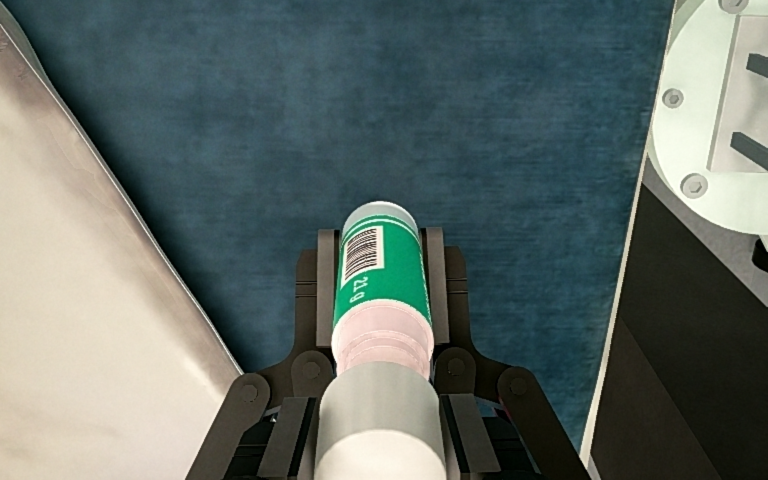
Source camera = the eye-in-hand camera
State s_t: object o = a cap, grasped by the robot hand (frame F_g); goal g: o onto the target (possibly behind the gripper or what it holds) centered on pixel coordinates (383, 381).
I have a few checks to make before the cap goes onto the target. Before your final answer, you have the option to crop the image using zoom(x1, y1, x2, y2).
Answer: zoom(270, 260, 490, 480)
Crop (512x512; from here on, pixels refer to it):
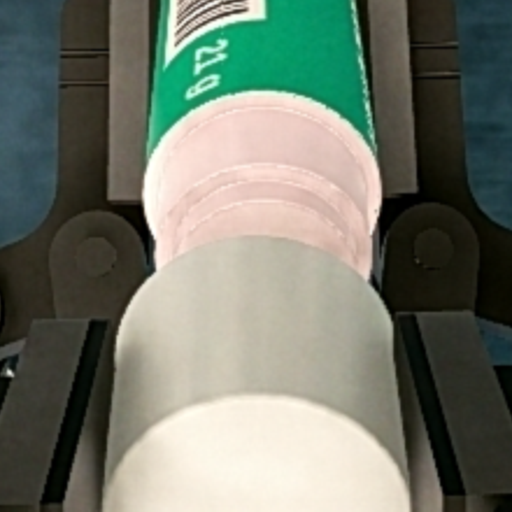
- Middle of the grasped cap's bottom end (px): (256, 355)
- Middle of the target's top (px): (264, 282)
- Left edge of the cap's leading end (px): (115, 359)
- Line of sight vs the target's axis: 34°
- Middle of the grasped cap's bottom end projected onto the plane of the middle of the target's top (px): (254, 280)
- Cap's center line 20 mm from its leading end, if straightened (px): (260, 502)

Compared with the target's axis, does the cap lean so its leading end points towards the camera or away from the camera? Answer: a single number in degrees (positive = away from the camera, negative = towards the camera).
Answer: 2

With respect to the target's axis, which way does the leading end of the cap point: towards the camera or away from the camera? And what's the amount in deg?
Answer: Away, 2°

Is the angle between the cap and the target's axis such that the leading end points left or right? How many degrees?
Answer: Right, 1°

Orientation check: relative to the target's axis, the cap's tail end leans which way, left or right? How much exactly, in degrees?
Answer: Left, 1°
